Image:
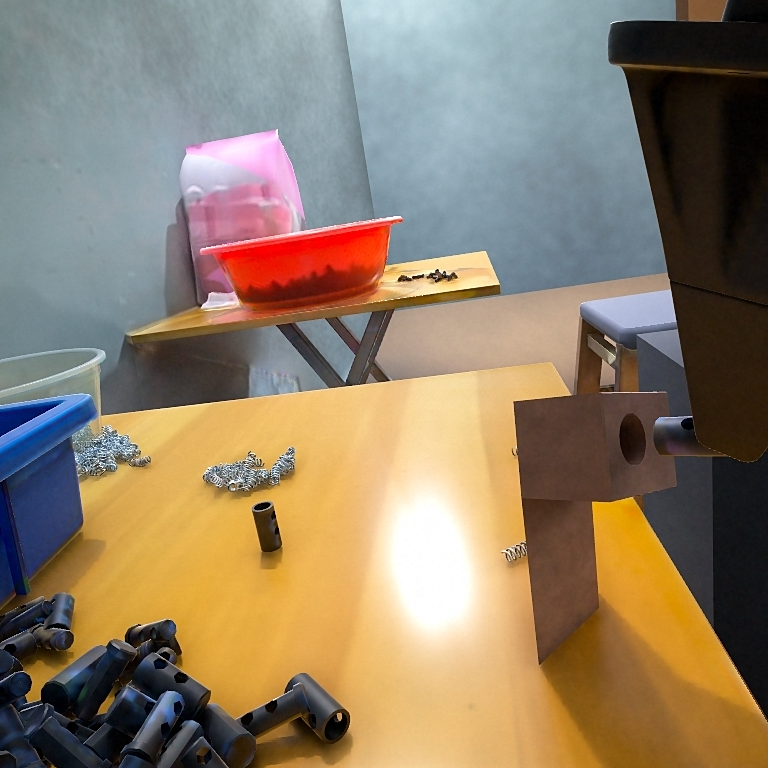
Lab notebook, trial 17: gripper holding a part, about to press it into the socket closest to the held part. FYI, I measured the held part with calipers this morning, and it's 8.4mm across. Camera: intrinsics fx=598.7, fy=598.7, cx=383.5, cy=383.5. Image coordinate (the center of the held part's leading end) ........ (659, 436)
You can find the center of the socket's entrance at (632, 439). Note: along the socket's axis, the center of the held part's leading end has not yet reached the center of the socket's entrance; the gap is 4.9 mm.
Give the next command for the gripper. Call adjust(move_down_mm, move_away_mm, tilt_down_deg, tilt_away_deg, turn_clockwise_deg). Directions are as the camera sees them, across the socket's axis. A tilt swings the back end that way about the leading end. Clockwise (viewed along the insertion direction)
adjust(0.4, -2.5, -1, -5, 0)
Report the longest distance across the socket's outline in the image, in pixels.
53 px
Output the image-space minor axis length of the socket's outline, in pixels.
26 px
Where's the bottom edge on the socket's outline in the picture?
(635, 466)
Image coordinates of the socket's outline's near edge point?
(619, 440)
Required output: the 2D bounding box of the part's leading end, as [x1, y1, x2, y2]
[652, 417, 666, 455]
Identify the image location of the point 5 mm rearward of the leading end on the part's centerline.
(683, 436)
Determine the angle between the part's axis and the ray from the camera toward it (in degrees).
69 deg
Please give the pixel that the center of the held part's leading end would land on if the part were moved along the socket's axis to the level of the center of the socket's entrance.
(638, 437)
